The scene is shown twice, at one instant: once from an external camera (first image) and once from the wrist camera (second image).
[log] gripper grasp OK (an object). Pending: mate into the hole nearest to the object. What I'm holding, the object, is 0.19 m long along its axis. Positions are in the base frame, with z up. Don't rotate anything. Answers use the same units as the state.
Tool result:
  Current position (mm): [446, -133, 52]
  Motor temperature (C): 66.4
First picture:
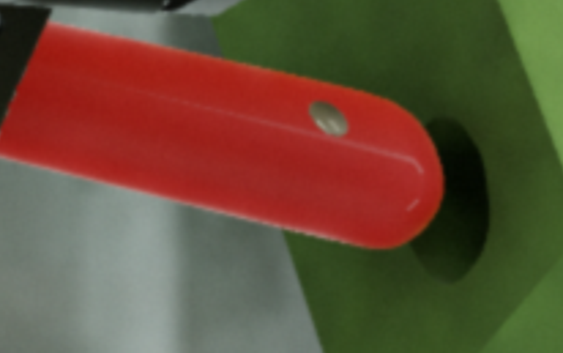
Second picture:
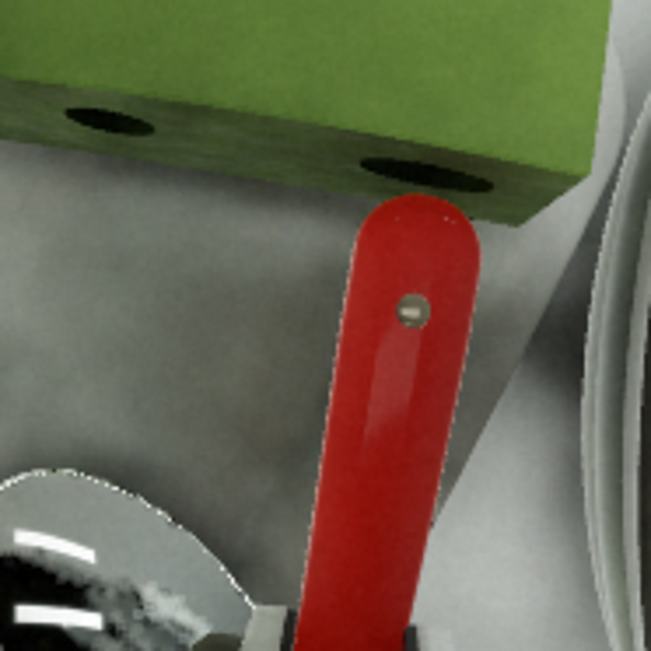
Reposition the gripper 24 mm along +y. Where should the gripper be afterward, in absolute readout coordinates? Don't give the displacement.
[446, -109, 52]
